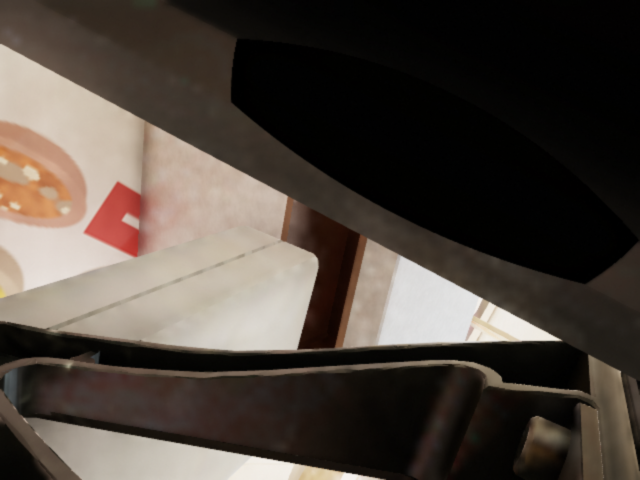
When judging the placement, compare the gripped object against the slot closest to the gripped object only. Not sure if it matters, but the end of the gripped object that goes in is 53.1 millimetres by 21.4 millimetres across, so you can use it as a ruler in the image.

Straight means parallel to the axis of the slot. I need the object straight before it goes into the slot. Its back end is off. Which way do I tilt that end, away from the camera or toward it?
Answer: Away from the camera.
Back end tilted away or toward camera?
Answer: toward
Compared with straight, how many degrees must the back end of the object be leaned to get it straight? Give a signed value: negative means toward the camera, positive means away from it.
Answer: +16°
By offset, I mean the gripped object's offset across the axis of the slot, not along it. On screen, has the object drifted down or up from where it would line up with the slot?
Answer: Down
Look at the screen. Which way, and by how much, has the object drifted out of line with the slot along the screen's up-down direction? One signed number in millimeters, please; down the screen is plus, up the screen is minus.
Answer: +3.1 mm
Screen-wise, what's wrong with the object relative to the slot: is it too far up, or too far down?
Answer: It's too far down on the screen.
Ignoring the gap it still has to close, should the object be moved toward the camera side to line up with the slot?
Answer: Yes
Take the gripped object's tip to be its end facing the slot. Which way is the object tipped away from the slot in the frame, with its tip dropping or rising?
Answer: rising
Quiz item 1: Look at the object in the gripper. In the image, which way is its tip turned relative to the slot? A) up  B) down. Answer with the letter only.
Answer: A
